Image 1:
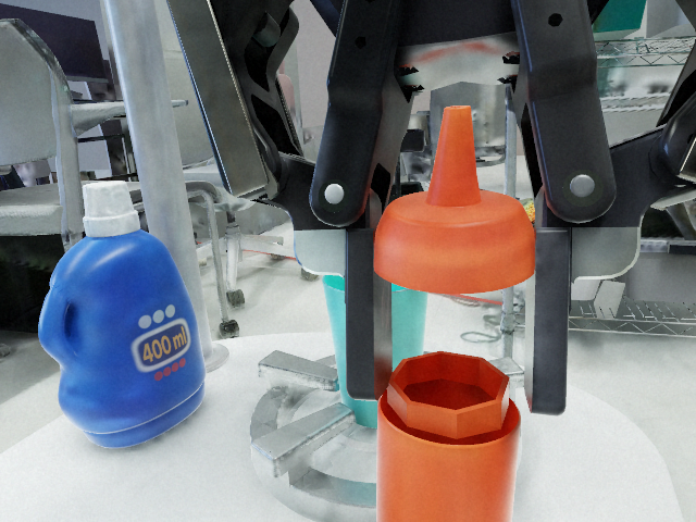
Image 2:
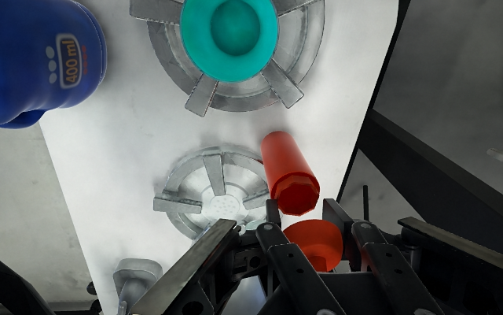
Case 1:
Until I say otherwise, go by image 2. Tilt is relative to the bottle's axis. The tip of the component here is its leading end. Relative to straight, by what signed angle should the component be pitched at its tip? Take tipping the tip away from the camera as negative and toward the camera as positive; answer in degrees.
-6°
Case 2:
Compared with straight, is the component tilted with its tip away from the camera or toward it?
It's tilted with its tip toward the camera.
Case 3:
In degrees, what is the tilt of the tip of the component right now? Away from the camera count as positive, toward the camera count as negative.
-6°
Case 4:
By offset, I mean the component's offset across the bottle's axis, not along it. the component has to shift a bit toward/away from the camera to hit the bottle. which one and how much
toward, 3.5 mm
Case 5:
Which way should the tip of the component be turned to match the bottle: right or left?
Left
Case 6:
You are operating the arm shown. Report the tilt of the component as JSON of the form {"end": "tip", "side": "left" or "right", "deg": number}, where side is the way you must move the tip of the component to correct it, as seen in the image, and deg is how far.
{"end": "tip", "side": "left", "deg": 2}
